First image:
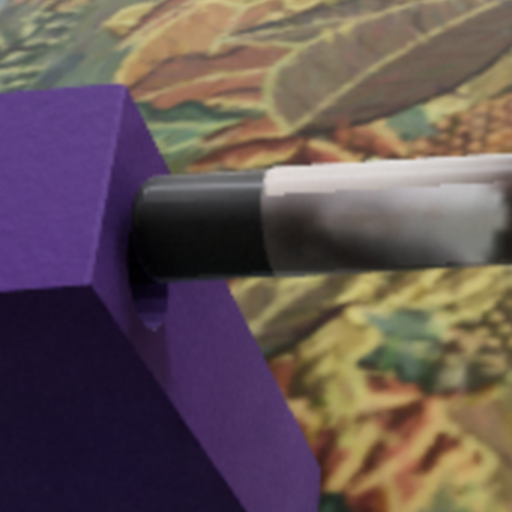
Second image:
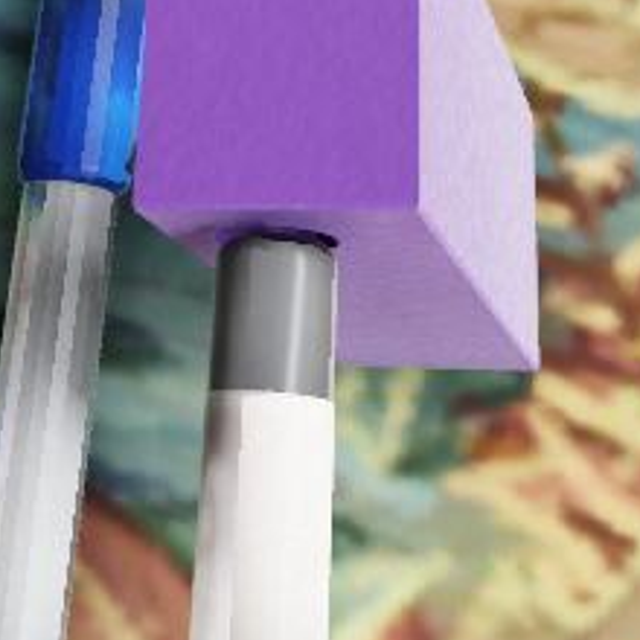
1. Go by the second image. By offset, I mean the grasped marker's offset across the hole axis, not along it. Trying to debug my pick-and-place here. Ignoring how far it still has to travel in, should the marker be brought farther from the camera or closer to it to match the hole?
Farther
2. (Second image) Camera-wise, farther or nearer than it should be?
Nearer
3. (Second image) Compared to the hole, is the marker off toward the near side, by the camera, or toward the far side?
Toward the near side, 5.9 mm.
